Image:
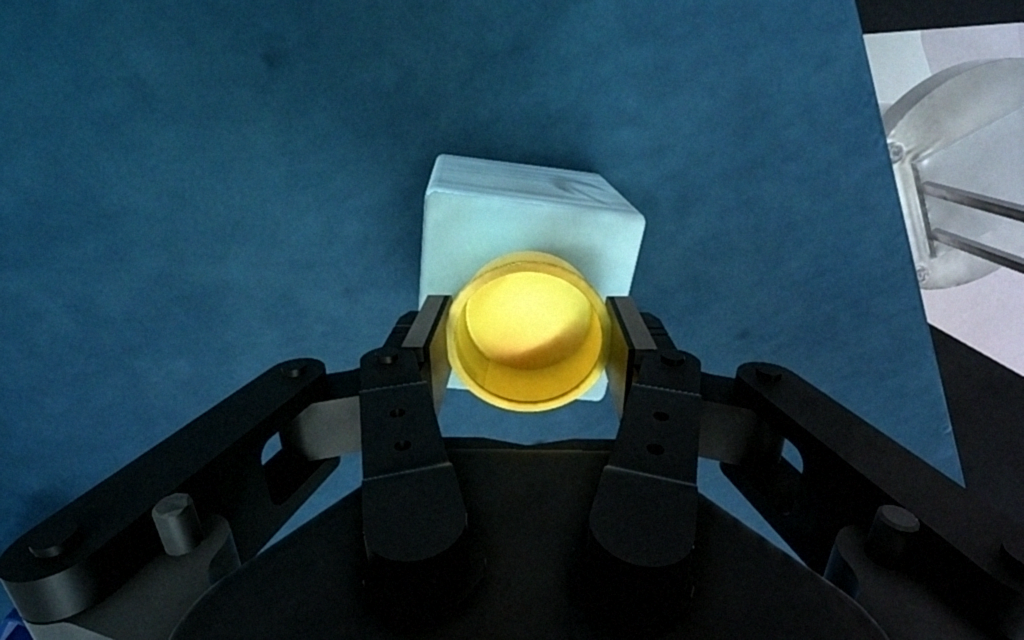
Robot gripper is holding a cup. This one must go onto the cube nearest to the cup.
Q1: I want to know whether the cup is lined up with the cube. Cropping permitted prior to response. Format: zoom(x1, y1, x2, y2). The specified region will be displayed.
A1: zoom(280, 60, 770, 550)
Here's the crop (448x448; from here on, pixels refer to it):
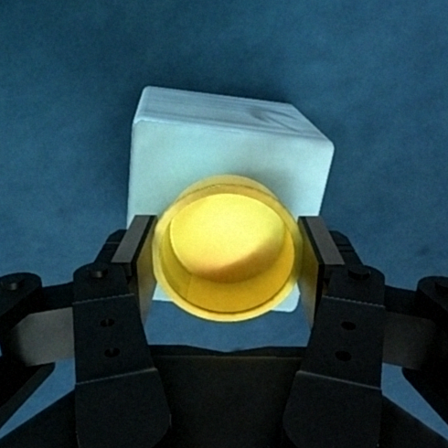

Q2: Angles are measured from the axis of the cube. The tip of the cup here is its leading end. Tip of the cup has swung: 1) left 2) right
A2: 2

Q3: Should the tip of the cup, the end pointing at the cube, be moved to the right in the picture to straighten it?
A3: No

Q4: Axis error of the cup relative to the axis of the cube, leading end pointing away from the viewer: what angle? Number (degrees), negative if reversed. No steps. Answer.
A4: 2

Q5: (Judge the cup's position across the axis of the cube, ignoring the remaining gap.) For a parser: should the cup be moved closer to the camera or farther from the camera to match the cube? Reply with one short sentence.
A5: It should be moved farther from the camera.

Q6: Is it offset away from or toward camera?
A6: Toward
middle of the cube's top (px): (223, 226)
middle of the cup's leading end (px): (226, 232)
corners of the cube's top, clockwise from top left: (134, 118), (337, 143), (295, 313), (122, 300)
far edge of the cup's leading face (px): (238, 284)
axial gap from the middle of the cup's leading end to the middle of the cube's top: 11.9 mm
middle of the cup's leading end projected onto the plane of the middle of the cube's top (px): (223, 218)
